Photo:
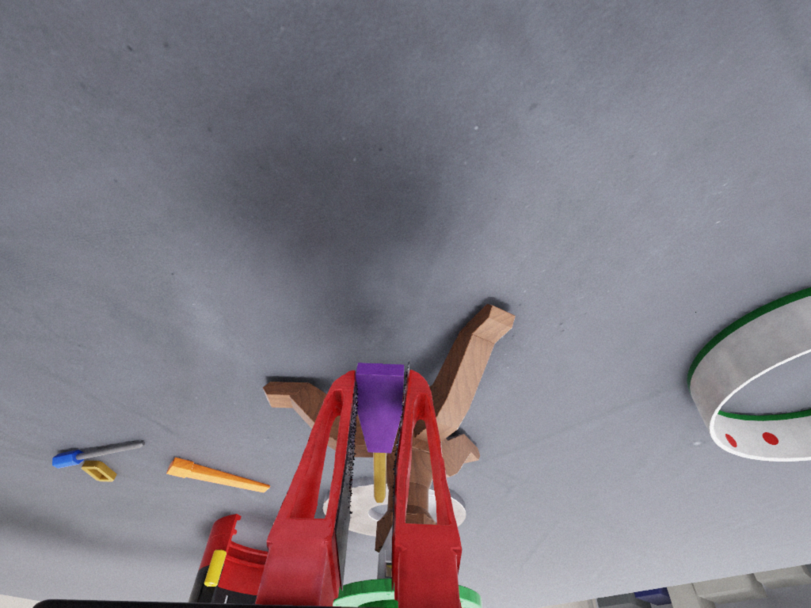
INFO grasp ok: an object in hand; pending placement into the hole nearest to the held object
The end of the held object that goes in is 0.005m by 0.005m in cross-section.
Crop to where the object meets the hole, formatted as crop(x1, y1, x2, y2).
crop(250, 408, 450, 608)
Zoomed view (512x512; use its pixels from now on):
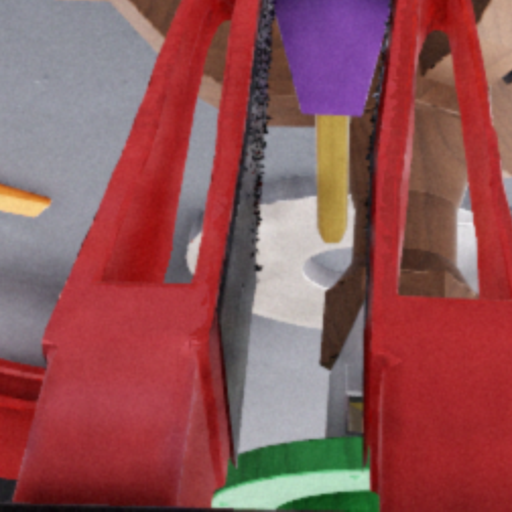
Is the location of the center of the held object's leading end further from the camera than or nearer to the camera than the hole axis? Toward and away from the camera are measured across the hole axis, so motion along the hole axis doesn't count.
further
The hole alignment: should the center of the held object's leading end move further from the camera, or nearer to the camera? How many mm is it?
nearer, 18.2 mm
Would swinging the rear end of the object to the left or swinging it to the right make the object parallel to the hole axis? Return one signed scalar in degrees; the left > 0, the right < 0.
3
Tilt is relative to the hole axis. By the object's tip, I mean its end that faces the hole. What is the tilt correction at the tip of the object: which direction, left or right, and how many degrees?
Right, 3°
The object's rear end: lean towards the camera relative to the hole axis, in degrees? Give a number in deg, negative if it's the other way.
-11
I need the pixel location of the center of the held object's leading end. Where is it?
(332, 232)
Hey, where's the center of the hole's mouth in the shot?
(363, 413)
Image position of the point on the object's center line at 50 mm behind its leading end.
(333, 26)
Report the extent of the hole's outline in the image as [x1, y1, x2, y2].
[345, 394, 380, 432]
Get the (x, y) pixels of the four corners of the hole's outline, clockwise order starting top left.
(347, 394), (380, 395), (379, 432), (345, 431)
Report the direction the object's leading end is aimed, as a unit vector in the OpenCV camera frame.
[-0.03, 0.83, 0.56]
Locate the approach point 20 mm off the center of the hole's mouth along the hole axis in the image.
(361, 379)
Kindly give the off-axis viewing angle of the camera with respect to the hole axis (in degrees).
14°
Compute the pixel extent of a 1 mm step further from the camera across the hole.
6.3
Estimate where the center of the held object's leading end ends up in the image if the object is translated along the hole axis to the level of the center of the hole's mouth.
(339, 307)
